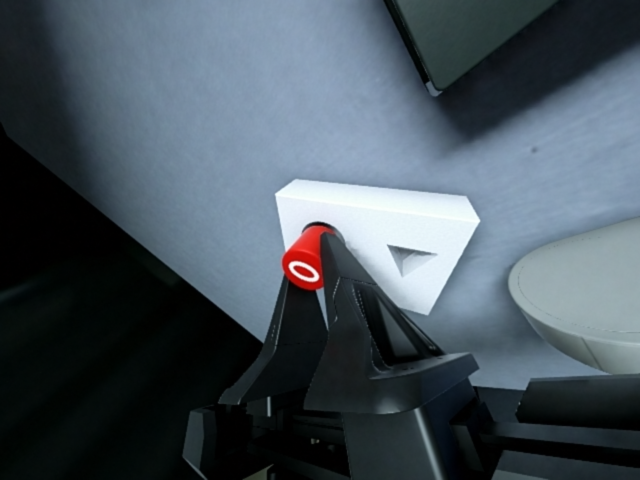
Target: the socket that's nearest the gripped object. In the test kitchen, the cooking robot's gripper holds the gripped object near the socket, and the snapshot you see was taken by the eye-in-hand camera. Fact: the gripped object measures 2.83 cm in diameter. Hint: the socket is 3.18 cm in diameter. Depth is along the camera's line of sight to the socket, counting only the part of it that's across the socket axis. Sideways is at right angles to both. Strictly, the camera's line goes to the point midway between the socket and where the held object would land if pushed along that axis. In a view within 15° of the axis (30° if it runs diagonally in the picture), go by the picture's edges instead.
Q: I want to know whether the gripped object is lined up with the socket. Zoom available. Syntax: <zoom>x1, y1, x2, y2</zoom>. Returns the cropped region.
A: <zoom>270, 190, 380, 300</zoom>
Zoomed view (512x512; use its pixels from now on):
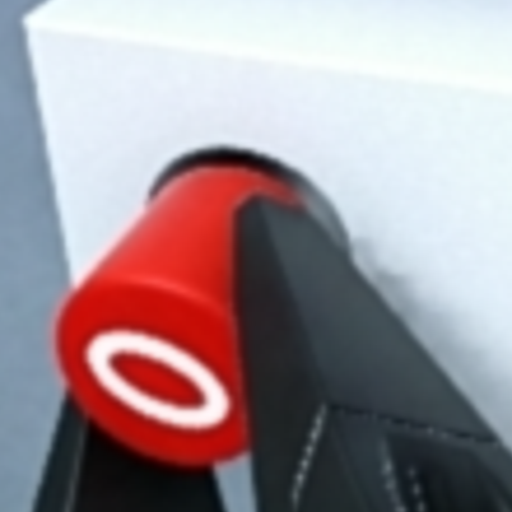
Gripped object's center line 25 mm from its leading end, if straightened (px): (168, 374)
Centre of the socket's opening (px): (245, 242)
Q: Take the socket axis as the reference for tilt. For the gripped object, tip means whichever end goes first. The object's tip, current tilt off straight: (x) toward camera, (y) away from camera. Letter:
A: y
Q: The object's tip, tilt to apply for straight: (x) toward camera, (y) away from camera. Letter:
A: x
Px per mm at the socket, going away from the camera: 5.1
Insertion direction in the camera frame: [0.35, -0.57, 0.74]
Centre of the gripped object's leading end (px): (239, 253)
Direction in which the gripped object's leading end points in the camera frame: [0.35, -0.50, 0.79]
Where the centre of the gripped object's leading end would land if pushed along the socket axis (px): (247, 241)
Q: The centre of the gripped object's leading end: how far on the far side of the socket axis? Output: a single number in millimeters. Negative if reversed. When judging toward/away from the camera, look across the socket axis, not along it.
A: -0.4
